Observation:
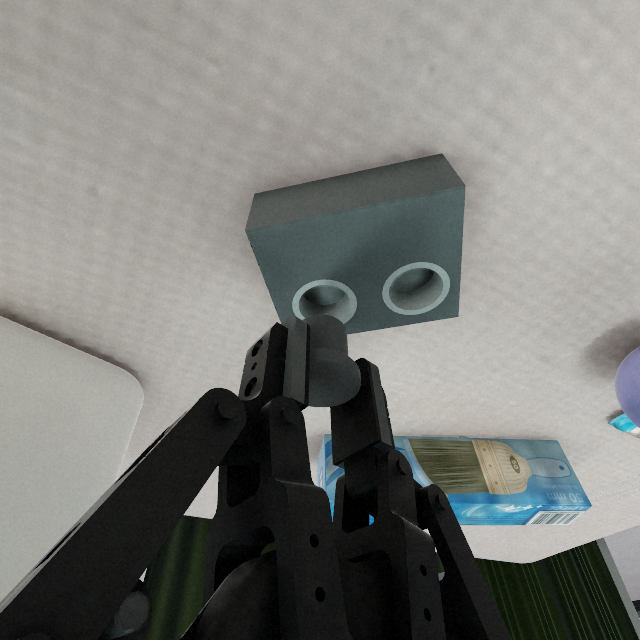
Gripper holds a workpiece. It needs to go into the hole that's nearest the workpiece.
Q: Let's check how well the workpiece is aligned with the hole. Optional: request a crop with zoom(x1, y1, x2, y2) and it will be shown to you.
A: zoom(220, 250, 420, 450)
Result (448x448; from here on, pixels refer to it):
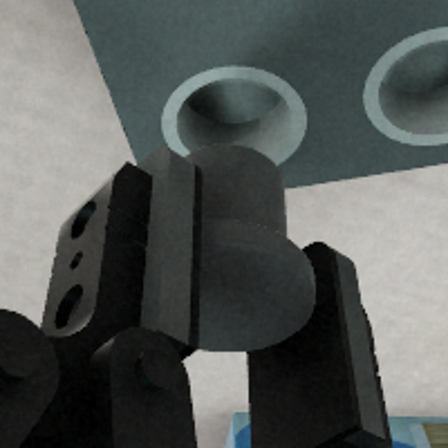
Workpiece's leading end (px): [227, 181]
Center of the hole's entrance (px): [234, 124]
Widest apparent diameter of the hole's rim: 116 px
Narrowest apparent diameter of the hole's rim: 88 px
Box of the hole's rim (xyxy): [176, 78, 292, 166]
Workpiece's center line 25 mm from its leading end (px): [222, 291]
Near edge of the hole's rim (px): [233, 78]
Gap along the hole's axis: 18 mm
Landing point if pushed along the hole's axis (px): [225, 118]
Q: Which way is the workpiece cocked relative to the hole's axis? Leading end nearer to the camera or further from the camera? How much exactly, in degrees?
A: Nearer, 2 degrees
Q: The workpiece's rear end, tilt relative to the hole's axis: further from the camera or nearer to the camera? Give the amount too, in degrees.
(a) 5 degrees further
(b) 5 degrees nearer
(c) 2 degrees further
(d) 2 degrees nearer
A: c
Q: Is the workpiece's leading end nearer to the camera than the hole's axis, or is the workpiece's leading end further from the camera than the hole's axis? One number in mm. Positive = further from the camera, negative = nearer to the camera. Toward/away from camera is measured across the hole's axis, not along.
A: -2
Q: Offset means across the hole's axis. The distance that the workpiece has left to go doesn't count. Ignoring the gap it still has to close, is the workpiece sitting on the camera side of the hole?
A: Yes
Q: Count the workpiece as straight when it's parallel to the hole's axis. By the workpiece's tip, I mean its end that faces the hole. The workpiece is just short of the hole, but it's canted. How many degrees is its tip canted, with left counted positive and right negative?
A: -3°
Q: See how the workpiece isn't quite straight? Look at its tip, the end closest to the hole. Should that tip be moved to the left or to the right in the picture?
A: Left
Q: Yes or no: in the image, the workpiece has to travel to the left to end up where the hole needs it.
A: No
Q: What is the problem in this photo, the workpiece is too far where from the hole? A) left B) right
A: A
